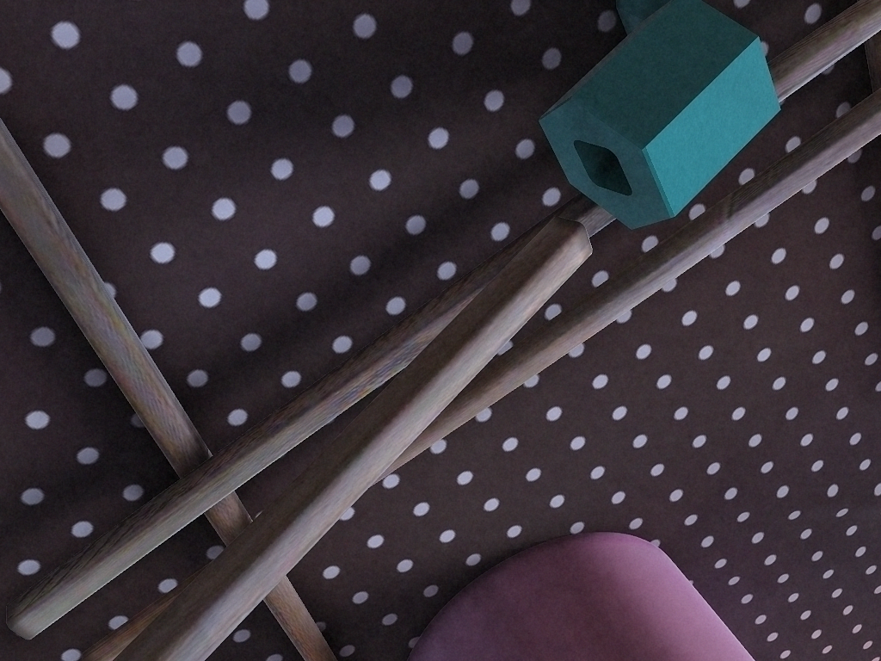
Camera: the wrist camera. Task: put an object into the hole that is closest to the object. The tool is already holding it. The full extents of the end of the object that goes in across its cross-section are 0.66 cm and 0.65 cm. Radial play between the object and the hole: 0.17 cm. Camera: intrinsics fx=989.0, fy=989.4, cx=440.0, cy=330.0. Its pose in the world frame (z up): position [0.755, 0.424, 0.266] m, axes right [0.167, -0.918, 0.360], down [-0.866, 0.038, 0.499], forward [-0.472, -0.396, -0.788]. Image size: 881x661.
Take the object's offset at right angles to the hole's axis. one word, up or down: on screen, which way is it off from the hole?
down
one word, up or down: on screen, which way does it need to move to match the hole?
up
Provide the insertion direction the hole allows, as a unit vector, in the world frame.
[0.61, -0.75, -0.25]
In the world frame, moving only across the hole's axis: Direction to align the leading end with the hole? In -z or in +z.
-z
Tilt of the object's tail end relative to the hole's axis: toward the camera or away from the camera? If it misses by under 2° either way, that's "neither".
Toward
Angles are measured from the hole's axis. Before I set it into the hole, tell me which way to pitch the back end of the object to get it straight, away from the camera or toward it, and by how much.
Away from the camera by 11.3°
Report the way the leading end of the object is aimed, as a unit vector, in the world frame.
[0.48, -0.78, -0.40]
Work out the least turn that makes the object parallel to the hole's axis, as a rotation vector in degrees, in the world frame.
[-6, -7, 7]
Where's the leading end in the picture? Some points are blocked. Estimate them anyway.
(574, 233)
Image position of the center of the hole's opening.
(602, 168)
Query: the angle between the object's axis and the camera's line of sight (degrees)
57.3°
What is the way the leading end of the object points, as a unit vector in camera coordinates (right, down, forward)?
[0.65, -0.65, 0.40]
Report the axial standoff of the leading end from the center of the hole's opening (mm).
11 mm
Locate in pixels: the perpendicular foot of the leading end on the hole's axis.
(554, 214)
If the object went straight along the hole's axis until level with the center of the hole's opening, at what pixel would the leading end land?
(622, 186)
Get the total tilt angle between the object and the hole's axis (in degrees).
11.3°
